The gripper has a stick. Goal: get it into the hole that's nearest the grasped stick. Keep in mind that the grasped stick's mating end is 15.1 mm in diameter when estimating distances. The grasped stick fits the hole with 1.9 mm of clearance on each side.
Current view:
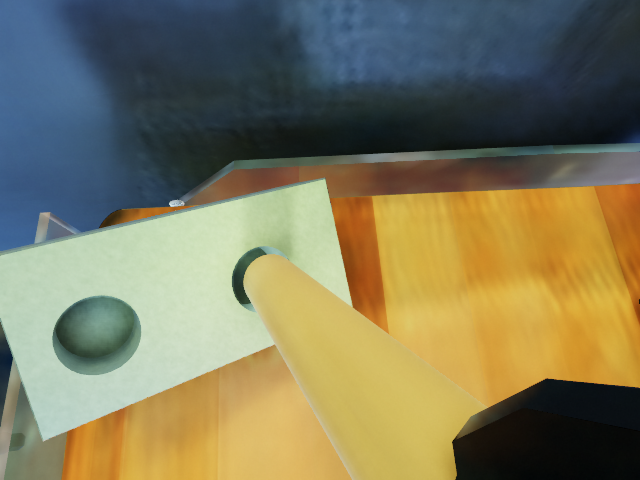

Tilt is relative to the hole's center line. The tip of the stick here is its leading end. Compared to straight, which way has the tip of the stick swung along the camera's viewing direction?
Away from the camera

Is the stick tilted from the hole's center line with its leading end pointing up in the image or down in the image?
Up

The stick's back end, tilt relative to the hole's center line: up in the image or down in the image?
Down

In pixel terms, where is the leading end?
[270, 280]

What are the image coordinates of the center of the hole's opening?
[263, 279]

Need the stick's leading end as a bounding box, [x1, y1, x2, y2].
[243, 253, 296, 306]

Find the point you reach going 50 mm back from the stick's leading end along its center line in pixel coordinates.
[327, 347]

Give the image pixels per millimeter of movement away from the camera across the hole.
3.3

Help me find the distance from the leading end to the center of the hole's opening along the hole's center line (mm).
3.6 mm

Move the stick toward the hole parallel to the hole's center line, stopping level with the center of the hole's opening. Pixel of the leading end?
[265, 279]

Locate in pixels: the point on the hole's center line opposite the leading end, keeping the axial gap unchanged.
[268, 281]

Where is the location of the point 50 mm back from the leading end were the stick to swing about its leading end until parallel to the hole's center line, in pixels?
[380, 312]
